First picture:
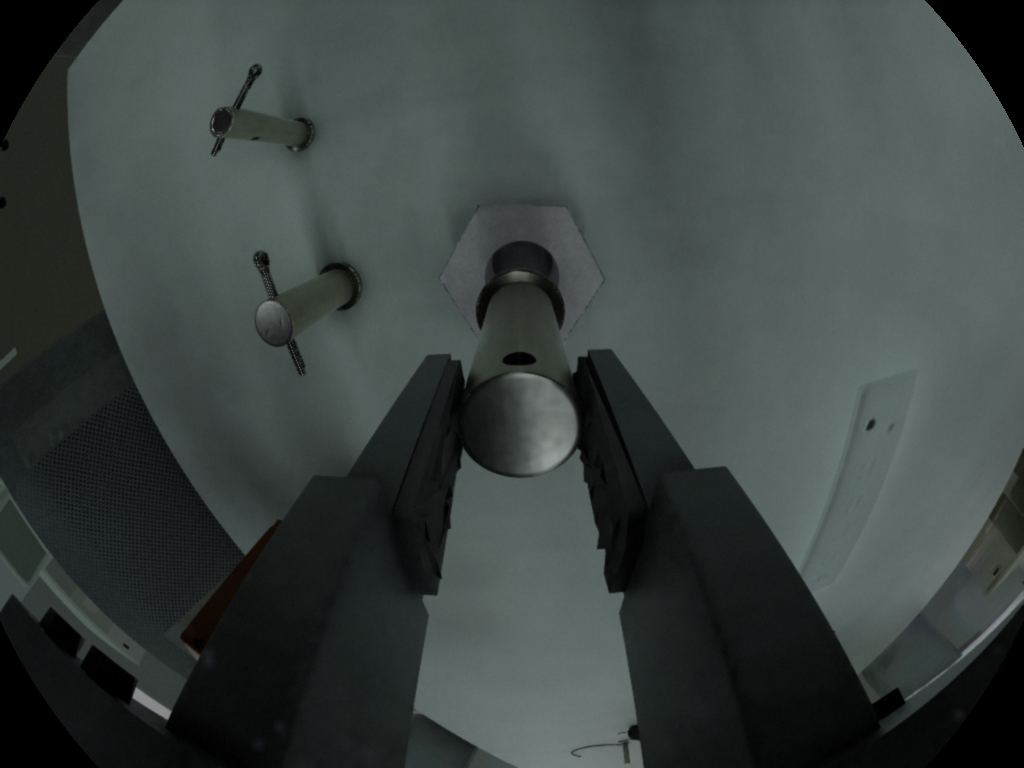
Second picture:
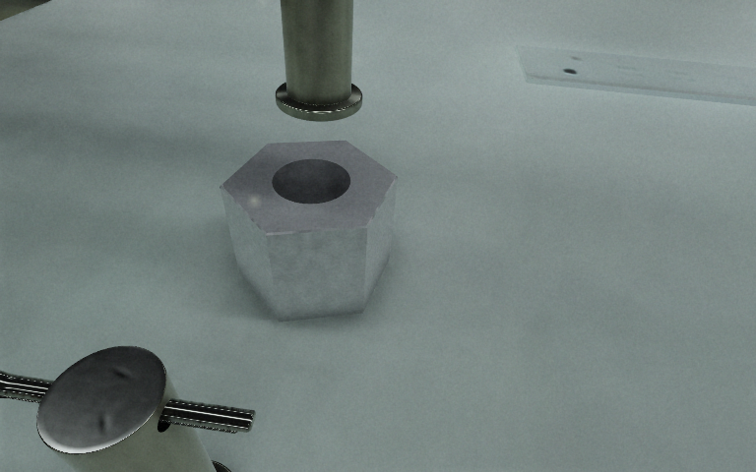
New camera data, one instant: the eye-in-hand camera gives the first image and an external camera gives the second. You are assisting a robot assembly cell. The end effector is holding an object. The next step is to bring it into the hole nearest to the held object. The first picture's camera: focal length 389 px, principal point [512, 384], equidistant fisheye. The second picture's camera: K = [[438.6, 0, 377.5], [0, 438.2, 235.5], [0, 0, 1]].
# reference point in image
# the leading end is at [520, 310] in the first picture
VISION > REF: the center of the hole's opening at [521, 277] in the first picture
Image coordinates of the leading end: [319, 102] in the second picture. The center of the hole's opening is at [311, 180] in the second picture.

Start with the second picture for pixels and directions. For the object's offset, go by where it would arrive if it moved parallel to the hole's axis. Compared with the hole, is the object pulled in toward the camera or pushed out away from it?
Pulled in
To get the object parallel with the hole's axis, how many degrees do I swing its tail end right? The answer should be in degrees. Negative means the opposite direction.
-1
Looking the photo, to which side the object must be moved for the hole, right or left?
Left
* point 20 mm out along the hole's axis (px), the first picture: [521, 289]
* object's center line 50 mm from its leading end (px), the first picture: [520, 386]
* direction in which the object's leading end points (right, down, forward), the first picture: [0.02, -0.45, 0.89]
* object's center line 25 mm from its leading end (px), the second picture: [317, 15]
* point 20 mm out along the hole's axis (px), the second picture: [309, 129]
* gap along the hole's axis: 30.6 mm
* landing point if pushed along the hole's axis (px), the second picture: [322, 183]
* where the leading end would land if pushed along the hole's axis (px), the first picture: [521, 288]
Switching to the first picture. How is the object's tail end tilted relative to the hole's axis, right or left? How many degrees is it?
right, 1°
